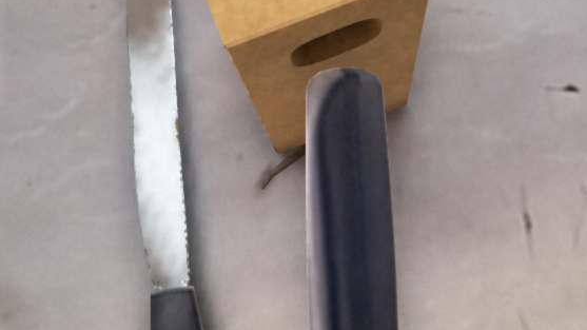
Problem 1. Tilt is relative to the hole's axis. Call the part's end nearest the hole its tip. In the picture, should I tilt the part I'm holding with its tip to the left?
Yes
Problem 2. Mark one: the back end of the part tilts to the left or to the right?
left
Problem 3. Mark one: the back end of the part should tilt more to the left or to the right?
right
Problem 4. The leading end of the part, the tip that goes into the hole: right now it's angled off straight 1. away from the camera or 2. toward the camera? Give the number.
2
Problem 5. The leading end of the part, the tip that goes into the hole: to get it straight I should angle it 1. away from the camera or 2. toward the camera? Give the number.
1
